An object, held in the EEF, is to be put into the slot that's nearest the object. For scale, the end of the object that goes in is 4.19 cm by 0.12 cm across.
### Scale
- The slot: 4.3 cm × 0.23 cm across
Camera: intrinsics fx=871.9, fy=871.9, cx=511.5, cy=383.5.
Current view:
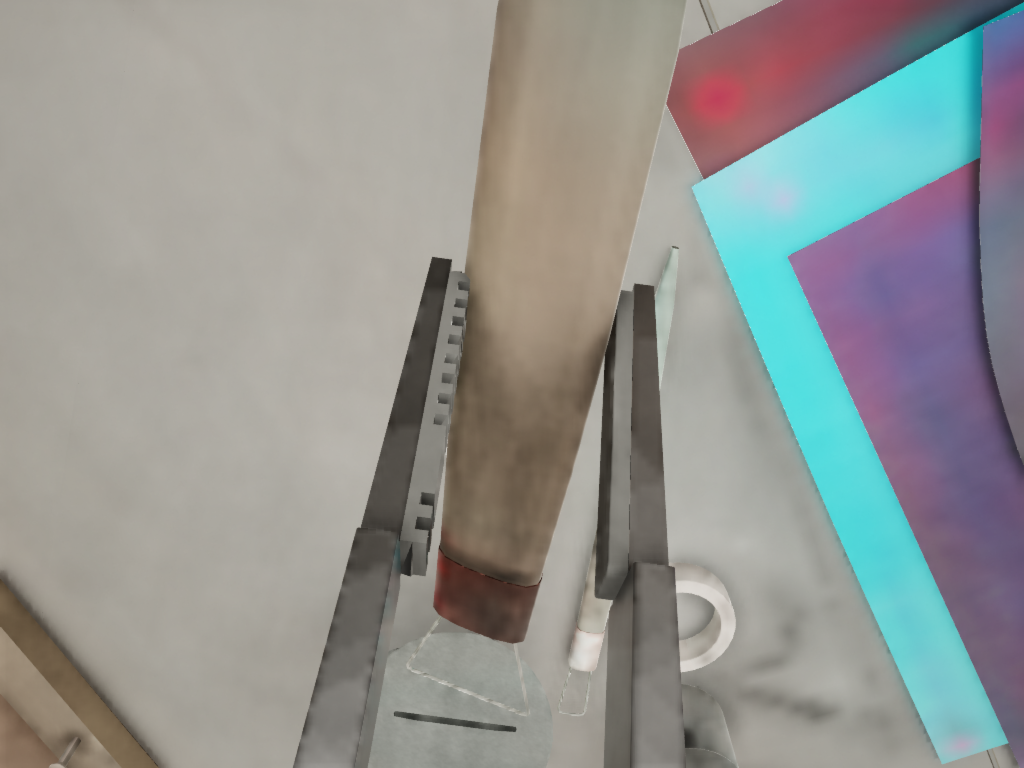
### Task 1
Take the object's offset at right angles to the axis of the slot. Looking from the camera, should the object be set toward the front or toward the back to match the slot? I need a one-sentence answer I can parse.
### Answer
It should be set toward the back.
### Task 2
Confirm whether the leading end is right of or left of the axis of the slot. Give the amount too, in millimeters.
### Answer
right, 2 mm
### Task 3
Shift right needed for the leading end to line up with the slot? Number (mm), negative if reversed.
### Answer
-2
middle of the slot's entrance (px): [455, 722]
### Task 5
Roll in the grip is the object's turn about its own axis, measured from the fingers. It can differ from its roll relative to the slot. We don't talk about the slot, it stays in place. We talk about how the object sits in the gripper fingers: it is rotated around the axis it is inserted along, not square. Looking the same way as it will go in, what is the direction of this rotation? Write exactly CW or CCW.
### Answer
CW
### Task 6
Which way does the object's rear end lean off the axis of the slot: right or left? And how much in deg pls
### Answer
0.0°
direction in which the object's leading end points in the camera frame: [-0.12, 0.68, 0.72]
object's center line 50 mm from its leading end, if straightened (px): [481, 613]
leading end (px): [466, 692]
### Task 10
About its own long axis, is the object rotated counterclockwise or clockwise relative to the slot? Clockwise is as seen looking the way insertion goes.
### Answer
clockwise
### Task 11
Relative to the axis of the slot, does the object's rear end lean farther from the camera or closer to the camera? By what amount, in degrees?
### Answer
closer, 0.5°
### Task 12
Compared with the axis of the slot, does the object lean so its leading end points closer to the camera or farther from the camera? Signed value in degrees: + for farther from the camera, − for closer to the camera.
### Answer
0.5
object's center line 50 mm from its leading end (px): [481, 614]
